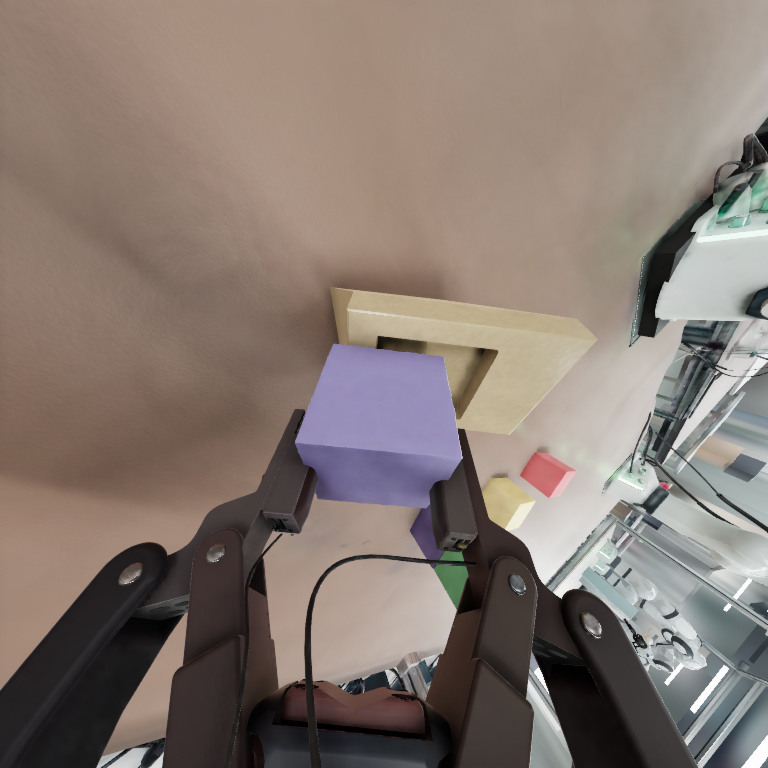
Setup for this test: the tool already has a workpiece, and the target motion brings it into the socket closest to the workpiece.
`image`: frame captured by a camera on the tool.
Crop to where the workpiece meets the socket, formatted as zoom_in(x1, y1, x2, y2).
zoom_in(170, 230, 540, 600)
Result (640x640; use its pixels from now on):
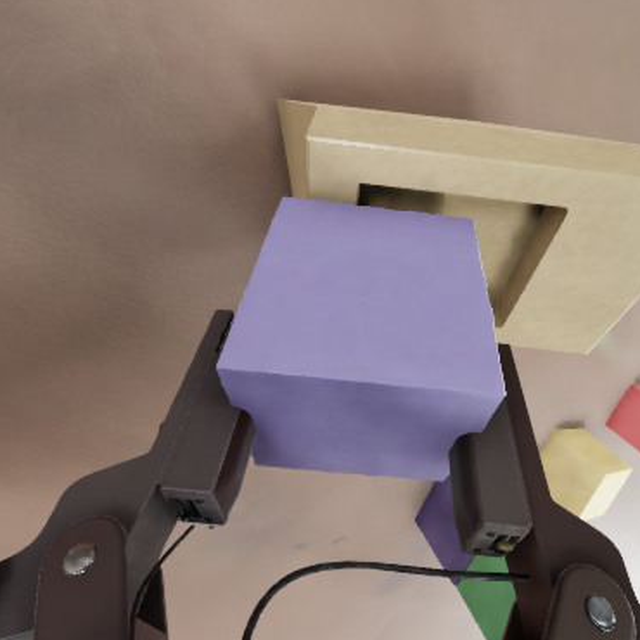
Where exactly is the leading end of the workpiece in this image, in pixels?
[370, 269]
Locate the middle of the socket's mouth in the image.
[441, 267]
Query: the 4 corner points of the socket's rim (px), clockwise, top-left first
[357, 182], [571, 207], [501, 328], [347, 310]
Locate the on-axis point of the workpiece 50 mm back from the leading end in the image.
[357, 403]
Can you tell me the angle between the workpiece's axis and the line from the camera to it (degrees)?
46°
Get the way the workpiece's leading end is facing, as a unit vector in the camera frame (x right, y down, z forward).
[0.07, -0.71, 0.70]
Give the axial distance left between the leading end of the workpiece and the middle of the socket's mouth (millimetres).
1.6 mm
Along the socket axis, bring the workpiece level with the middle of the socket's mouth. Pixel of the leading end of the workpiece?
[371, 266]
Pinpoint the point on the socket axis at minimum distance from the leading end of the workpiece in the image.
[441, 270]
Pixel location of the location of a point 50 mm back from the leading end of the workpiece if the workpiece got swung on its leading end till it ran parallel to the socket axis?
[357, 403]
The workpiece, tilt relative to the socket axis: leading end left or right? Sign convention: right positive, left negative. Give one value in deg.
0
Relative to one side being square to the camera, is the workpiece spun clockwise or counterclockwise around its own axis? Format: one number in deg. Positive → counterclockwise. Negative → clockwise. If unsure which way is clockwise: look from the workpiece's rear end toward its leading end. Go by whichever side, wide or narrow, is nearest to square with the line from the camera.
-1
